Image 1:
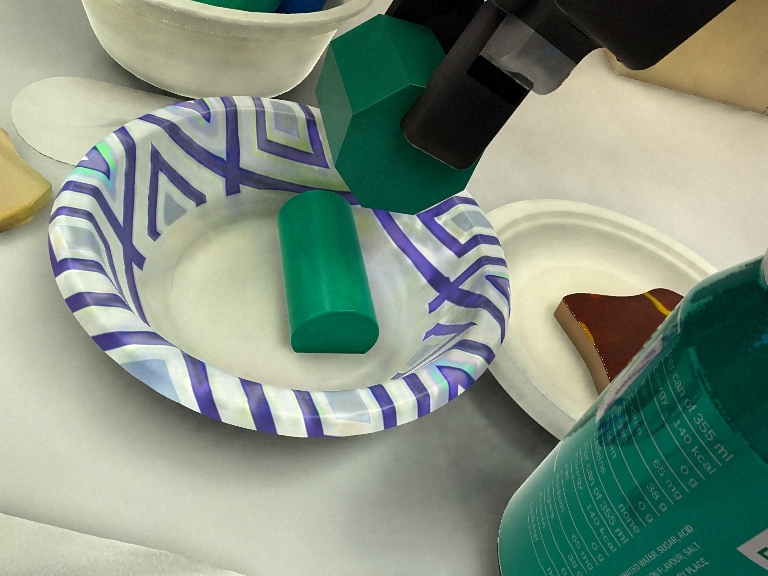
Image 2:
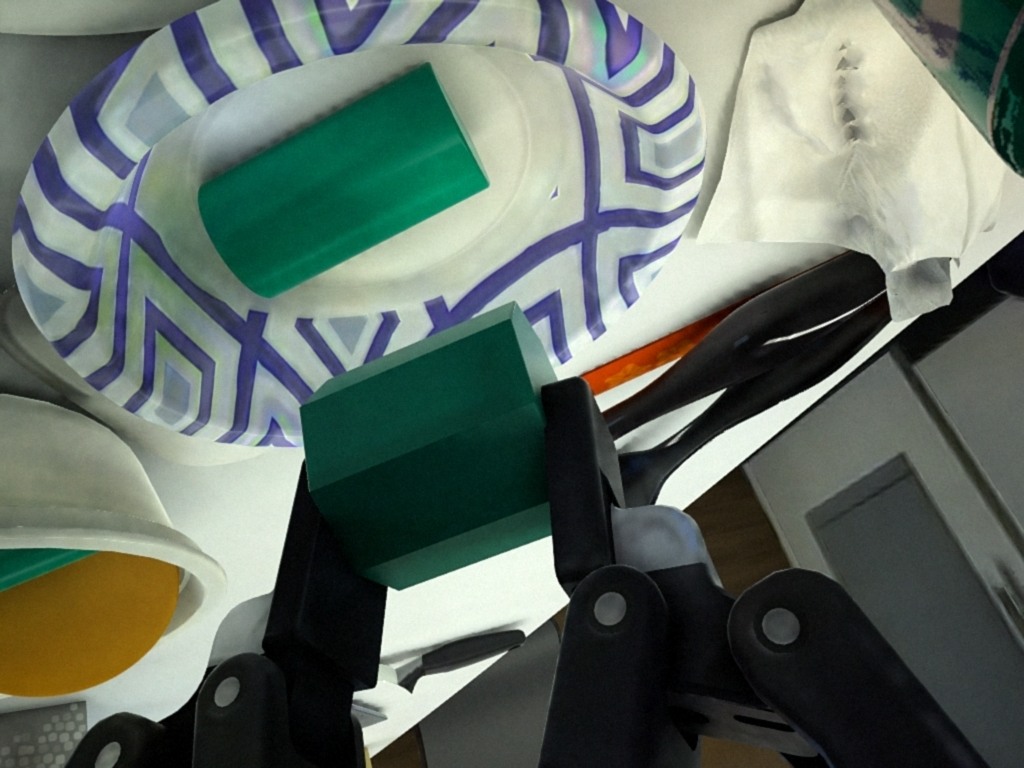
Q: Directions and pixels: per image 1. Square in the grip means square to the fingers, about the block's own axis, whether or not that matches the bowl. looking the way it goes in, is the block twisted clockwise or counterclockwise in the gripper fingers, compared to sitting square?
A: clockwise
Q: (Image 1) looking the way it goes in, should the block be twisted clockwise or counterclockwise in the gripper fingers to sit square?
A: counterclockwise
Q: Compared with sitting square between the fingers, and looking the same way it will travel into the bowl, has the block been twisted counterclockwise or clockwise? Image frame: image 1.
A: clockwise
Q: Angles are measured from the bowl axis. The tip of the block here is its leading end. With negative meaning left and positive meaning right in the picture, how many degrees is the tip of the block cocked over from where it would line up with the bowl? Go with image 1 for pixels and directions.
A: -3°
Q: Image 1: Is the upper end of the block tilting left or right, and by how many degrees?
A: Right, 3 degrees
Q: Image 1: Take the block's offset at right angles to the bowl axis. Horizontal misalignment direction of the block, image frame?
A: right
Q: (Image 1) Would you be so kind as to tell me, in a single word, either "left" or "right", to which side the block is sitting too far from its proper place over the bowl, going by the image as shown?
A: right
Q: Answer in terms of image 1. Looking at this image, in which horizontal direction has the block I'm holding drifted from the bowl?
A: To the right.
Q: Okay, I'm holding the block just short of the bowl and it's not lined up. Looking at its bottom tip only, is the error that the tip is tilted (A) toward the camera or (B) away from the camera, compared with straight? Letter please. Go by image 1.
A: A
